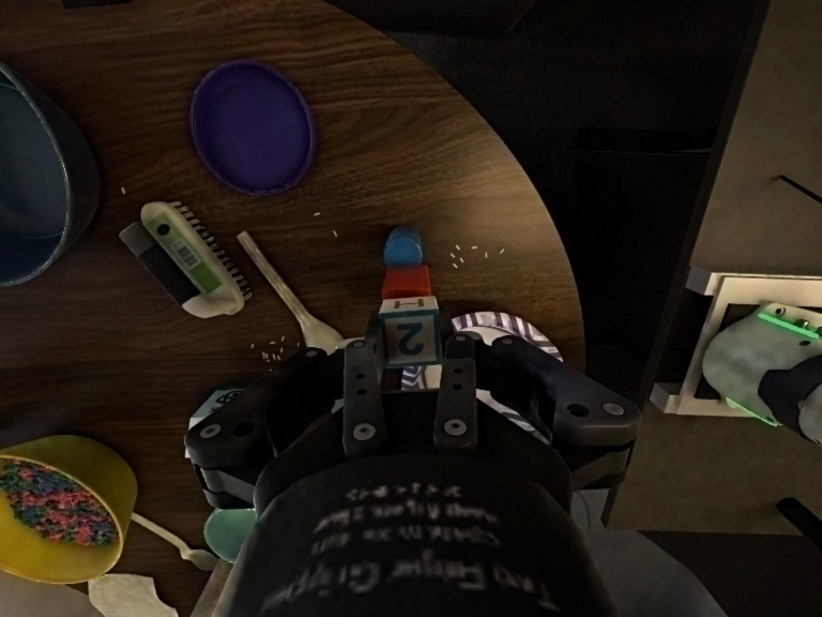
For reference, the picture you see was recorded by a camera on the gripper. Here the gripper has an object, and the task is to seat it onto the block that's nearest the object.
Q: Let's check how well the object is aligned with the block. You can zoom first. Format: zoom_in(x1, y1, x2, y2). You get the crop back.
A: zoom_in(350, 270, 460, 380)
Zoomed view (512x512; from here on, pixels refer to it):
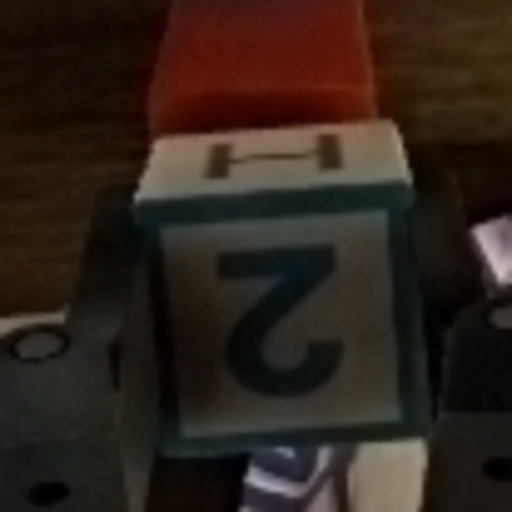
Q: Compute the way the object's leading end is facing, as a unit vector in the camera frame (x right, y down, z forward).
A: [0.00, -0.26, 0.97]
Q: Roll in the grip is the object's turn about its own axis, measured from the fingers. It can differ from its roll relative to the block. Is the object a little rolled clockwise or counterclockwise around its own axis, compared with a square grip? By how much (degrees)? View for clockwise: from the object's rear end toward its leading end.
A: Counterclockwise, 1 degree
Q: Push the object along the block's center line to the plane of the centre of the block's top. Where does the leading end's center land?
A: [284, 216]
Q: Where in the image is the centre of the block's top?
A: [266, 197]
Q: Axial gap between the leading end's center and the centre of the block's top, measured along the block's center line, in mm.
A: 9.1 mm
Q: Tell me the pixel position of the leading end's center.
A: [284, 243]
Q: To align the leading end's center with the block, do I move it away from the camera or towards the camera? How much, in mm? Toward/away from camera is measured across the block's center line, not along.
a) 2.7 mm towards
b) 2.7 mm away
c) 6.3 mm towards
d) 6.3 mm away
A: a
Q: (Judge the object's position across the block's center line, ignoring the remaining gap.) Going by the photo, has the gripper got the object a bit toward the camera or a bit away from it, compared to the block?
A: A bit away from the camera, 2.7 mm.
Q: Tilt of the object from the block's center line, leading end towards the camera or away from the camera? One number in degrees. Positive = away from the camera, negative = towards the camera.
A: 6
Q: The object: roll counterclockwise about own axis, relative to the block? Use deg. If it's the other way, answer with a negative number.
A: 2
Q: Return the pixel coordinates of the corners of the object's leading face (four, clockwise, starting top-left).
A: [153, 136], [396, 116], [411, 346], [176, 364]
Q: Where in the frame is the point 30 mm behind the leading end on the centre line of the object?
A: [283, 322]
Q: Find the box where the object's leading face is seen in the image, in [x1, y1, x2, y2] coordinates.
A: [153, 116, 411, 364]
